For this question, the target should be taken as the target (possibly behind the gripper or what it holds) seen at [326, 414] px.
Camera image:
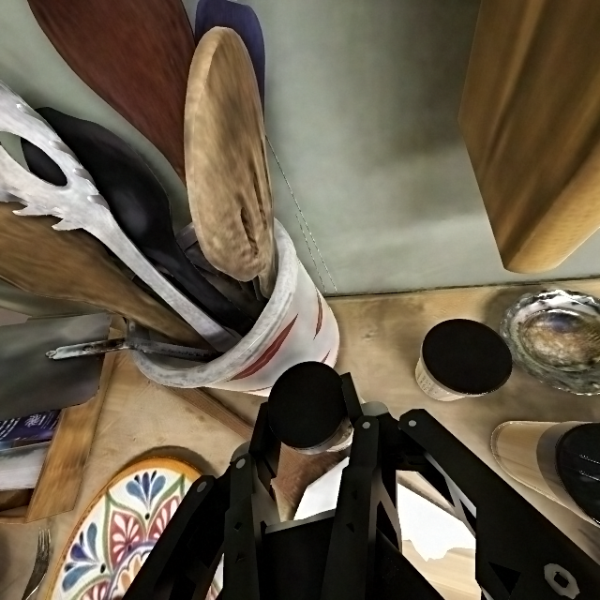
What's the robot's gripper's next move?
Swing the grasped lid's rear end 2.4° right and 17.5° down in the image, pivoting on its leading end. Move the grasped lid 4.3 mm down in the image. Then slide it straight on.
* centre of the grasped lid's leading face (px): x=311, y=407
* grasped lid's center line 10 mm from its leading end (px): x=306, y=401
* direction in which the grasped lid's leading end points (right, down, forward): [0.37, 0.66, 0.66]
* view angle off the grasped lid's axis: 27.7°
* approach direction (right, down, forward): [0.35, 0.41, 0.84]
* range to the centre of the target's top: 19.8 cm
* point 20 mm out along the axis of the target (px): x=319, y=414
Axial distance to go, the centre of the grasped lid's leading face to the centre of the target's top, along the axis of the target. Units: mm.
Can't tell exactly from nearly end-on: about 27 to 47 mm. A look from the side would help.
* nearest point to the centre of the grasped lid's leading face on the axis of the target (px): x=312, y=414
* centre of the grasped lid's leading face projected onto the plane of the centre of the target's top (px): x=325, y=408
